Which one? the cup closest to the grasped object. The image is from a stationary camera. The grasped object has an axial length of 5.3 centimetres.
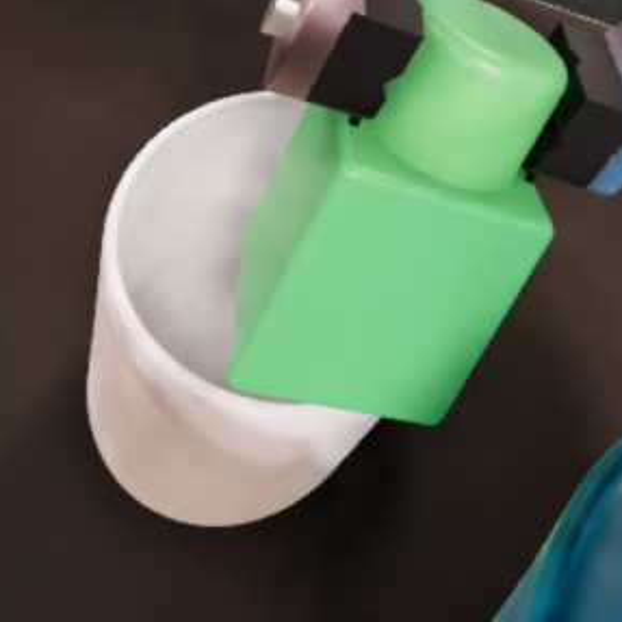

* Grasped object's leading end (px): x=334, y=319
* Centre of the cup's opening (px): x=304, y=224
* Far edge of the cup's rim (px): x=362, y=119
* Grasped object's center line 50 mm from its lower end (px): x=486, y=46
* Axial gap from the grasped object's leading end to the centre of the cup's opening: 5.5 mm
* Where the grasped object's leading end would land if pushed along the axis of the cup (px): x=323, y=339
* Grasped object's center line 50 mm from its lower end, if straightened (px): x=457, y=87
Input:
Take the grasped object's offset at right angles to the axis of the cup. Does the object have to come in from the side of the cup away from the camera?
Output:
No
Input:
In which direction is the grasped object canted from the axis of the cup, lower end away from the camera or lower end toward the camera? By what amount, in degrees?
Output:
Toward, 16.0 degrees
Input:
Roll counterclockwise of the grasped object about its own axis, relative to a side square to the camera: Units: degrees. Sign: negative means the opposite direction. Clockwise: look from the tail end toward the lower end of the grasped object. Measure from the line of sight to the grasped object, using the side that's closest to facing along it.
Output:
24.3
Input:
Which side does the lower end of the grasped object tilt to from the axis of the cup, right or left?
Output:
Left
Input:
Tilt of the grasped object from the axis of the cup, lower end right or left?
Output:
Left
